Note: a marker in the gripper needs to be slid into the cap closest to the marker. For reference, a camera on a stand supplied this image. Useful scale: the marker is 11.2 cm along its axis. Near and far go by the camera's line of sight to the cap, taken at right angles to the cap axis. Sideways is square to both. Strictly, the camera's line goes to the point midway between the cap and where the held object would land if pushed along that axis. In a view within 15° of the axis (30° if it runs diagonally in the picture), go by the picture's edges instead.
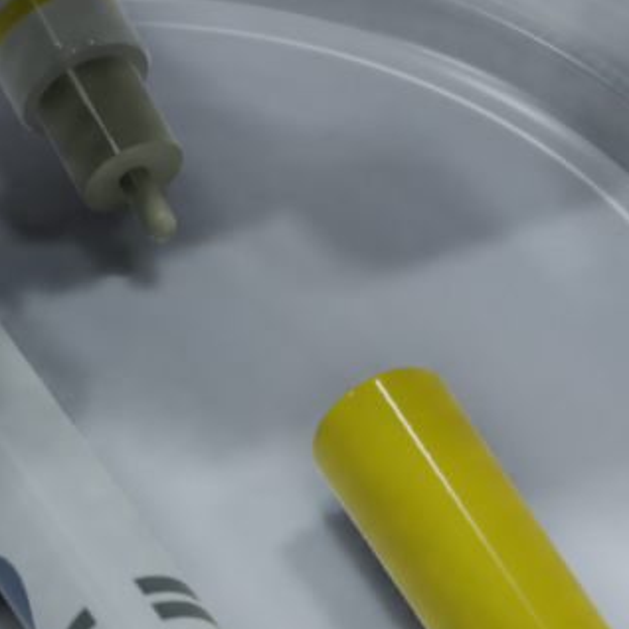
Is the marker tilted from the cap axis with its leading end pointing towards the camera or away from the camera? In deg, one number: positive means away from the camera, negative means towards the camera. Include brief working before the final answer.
Leading end at (166, 237)
20 mm back along its center line: (82, 84)
If it were straight, that would be at (79, 106)
The difference has a component of 18.4 px towards the camera
At about 6.46 px/mm, that's 18.4 / 6.46 = 2.8 mm
Its back end leans asin(2.8 / 20) = 8° that way, so its leading end points away from the camera
=> 8
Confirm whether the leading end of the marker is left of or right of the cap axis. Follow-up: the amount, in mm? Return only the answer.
left, 7.0 mm
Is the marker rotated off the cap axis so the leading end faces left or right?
left
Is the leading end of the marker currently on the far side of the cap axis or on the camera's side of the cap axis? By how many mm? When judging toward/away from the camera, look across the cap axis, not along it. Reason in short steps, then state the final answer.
Leading end at (166, 237), cap at (379, 423)
Gap along the axis ≈ 35.4 mm
Pushed straight in, it lands at (329, 482)
Its miss has a component of 21.8 px away from the camera
Scale that way ≈ 6.15 px/mm
Offset = 21.8 / 6.15 = 3.5 mm
=> far side, 3.5 mm
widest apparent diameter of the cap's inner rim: 147 px
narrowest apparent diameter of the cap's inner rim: 85 px
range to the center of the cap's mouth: 52.0 cm
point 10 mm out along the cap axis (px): (331, 351)
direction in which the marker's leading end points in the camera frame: [0.43, 0.79, -0.45]
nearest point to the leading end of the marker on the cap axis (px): (213, 178)
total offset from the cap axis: 7.9 mm
